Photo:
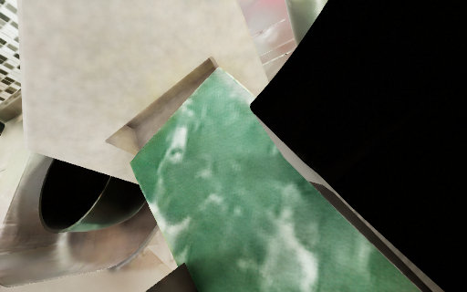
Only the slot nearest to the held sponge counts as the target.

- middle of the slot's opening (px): (171, 112)
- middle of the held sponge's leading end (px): (184, 122)
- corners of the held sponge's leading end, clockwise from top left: (217, 64), (235, 88), (159, 167), (127, 161)
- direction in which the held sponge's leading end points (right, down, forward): [-0.58, -0.67, 0.46]
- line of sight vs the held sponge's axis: 49°
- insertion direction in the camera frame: [-0.44, -0.70, 0.56]
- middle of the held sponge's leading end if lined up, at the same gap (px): (174, 119)
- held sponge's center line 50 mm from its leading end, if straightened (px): (216, 192)
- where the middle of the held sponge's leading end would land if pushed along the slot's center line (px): (181, 116)

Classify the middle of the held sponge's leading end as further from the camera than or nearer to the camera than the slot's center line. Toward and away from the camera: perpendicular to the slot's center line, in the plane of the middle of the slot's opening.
further

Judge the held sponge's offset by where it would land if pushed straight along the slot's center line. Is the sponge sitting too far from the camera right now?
Yes

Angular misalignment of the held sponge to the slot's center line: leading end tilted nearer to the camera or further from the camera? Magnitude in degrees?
nearer, 5°

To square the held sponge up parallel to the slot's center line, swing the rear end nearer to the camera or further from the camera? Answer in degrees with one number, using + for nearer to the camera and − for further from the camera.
5

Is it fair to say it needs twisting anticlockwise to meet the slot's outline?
No

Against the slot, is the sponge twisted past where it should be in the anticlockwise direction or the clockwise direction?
anticlockwise

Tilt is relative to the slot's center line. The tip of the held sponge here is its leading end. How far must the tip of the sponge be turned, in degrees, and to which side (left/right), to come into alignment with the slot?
9 degrees, right

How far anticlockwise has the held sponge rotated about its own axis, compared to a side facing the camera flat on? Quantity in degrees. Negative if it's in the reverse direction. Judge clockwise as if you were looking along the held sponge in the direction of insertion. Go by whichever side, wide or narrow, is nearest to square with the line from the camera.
16
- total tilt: 10°
